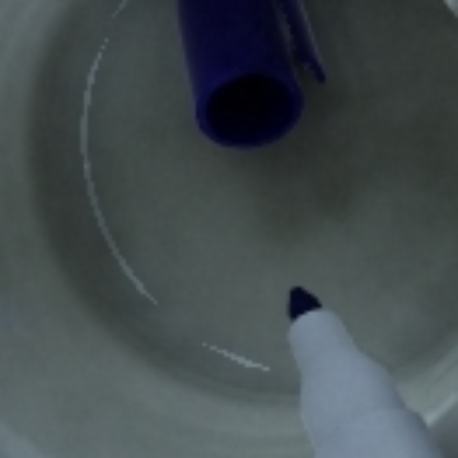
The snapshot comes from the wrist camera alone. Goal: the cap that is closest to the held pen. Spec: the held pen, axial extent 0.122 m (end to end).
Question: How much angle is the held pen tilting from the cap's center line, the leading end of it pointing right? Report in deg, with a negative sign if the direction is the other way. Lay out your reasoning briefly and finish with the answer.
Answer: Leading end at [295, 289]
20 mm back along its center line: [346, 398]
If it were straight, that would be at [324, 408]
The difference has a component of 23.6 px right
At about 7.95 px/mm, that's 23.6 / 7.95 = 3.0 mm
Its back end leans asin(3.0 / 20) = 9° that way, so its leading end points left
=> -9

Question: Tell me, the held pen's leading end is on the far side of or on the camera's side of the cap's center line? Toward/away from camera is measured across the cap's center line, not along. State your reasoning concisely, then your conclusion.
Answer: Leading end at [295, 289], cap at [250, 109]
Gap along the axis ≈ 33.3 mm
Pushed straight in, it lands at [252, 119]
Its miss has a component of 9.8 px away from the camera
Scale that way ≈ 5.11 px/mm
Offset = 9.8 / 5.11 = 1.9 mm
=> Far side
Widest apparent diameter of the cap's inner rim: 91 px
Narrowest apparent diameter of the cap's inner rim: 67 px
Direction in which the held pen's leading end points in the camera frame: [-0.37, -0.73, 0.57]
